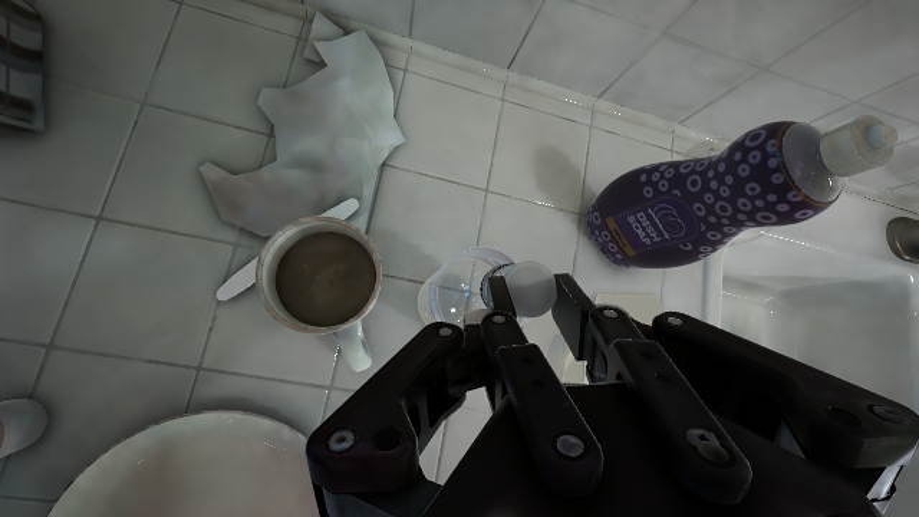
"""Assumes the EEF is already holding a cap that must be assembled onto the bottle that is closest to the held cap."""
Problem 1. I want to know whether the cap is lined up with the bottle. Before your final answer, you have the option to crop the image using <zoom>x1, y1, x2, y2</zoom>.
<zoom>450, 220, 600, 370</zoom>
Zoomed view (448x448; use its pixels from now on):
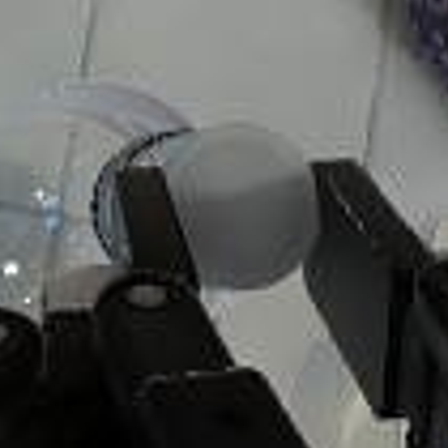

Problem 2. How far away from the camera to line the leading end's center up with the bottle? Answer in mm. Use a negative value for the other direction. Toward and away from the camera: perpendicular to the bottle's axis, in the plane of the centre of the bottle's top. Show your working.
Leading end at [222, 209], bottle at [193, 202]
Gap along the axis ≈ 11.6 mm
Pushed straight on, it lands at [196, 214]
Its miss has a component of 0.2 px away from the camera
Scale that way ≈ 5.59 px/mm
Offset = 0.2 / 5.59 = 0.0 mm
=> 0.0

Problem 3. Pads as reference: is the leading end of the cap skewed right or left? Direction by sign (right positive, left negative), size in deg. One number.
-1

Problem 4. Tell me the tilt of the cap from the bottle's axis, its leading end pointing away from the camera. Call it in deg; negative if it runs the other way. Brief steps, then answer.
Leading end at [222, 209]
10 mm back along its center line: [235, 206]
If it were straight, that would be at [247, 205]
The difference has a component of 11.3 px toward the camera
At about 6.23 px/mm, that's 11.3 / 6.23 = 1.8 mm
Its rear end leans asin(1.8 / 10) = 10° that way, so its leading end points away from the camera
=> 10
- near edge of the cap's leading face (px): [142, 226]
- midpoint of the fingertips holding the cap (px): [228, 224]
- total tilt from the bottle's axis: 11 degrees
